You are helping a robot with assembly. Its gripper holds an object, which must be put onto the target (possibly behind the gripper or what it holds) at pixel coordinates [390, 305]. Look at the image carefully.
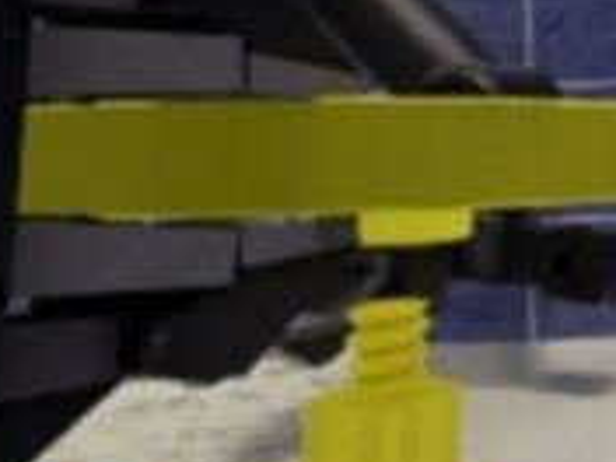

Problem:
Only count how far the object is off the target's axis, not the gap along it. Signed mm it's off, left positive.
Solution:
-1.7 mm
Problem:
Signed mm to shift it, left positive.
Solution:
1.7 mm
